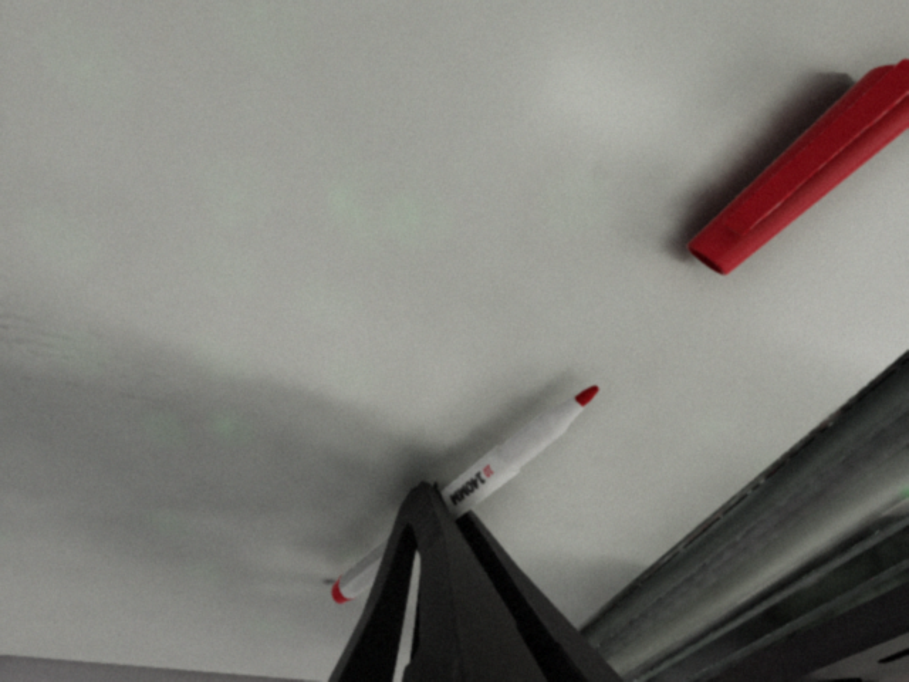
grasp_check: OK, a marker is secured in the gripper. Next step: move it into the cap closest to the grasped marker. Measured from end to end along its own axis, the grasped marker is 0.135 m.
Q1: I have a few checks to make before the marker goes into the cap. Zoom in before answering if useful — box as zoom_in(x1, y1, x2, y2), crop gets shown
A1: zoom_in(450, 160, 790, 500)
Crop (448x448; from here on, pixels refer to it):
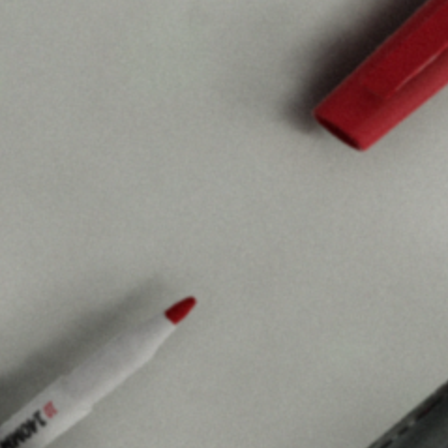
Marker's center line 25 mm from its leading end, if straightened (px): (111, 367)
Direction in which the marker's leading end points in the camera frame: [0.64, -0.68, -0.37]
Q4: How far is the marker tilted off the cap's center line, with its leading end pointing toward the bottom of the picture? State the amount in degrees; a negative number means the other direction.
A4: +1
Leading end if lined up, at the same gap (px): (171, 277)
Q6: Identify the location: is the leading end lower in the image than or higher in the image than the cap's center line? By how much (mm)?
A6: 6.2 mm lower
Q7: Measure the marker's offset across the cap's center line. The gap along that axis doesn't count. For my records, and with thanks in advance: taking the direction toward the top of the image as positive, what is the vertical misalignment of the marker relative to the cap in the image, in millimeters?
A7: -6.2 mm
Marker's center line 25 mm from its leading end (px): (108, 367)
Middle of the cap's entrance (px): (336, 131)
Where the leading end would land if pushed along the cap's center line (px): (366, 156)
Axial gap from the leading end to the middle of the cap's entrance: 38.5 mm
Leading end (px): (194, 298)
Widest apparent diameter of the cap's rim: 58 px
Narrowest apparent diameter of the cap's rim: 9 px
